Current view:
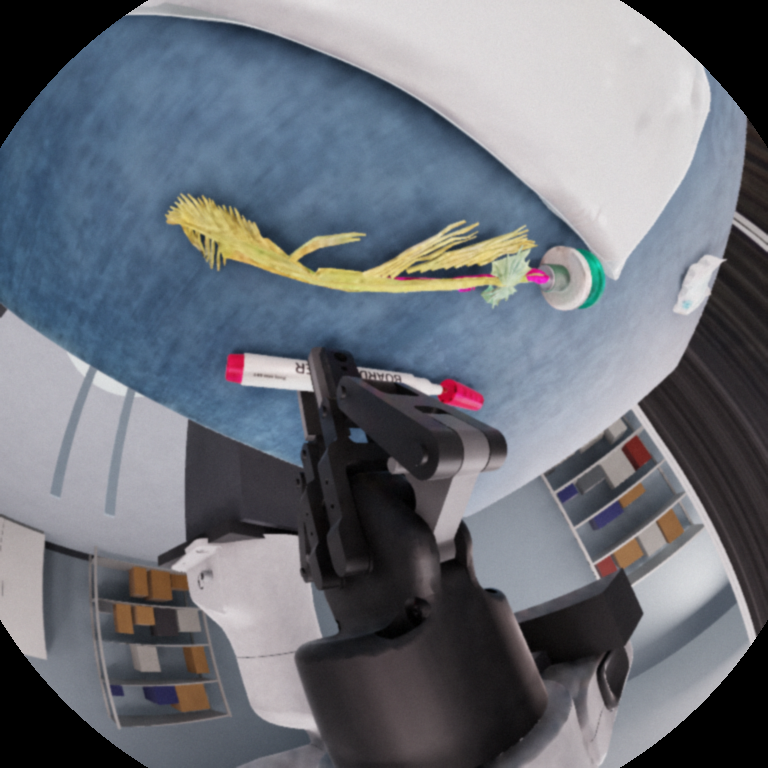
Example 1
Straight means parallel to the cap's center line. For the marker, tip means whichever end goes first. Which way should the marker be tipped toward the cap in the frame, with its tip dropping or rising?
dropping

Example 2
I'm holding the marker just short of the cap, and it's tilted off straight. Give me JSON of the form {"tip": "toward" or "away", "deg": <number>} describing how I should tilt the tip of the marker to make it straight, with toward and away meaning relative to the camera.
{"tip": "away", "deg": 7}
